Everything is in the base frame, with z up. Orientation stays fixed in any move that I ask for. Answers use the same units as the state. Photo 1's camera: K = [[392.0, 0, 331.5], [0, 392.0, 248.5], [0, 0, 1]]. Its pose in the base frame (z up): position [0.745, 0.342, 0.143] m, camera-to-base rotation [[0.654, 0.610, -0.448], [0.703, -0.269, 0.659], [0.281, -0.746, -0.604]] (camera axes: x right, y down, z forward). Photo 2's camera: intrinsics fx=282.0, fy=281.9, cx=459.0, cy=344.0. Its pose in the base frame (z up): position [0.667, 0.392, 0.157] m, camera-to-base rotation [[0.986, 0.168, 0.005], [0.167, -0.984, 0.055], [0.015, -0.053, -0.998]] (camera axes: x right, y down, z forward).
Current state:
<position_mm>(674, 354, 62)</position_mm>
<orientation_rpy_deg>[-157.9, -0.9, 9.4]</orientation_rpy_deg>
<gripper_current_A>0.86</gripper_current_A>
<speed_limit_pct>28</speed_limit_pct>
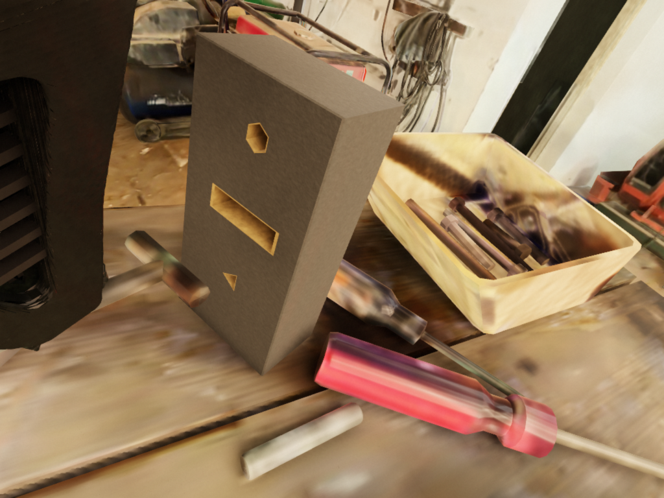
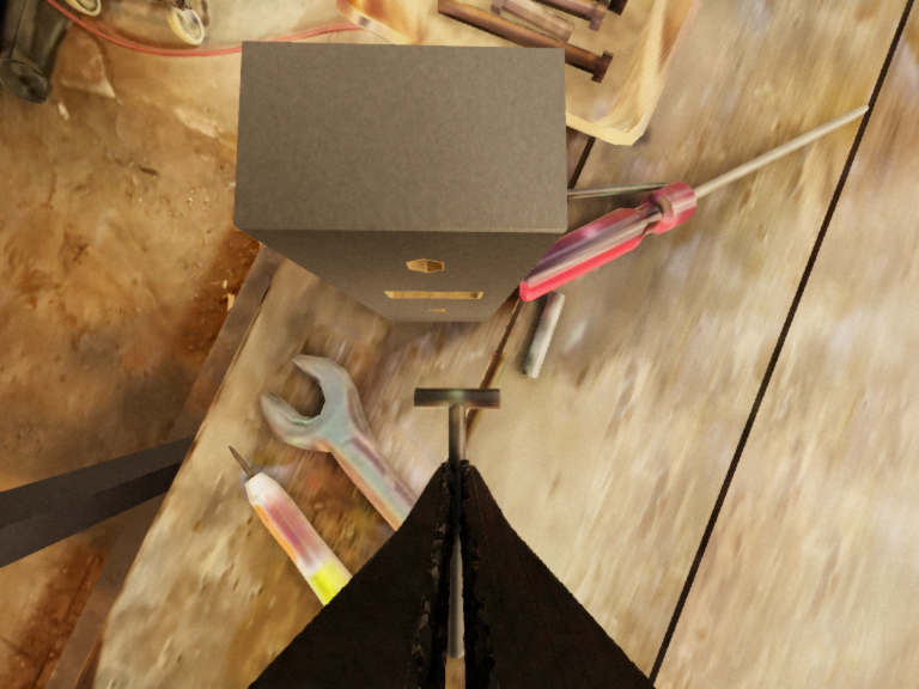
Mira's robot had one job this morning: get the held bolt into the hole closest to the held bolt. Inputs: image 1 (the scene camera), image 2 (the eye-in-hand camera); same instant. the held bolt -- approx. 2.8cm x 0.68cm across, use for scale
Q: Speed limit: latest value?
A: 28%
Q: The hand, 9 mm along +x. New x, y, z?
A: (683, 354, 62)
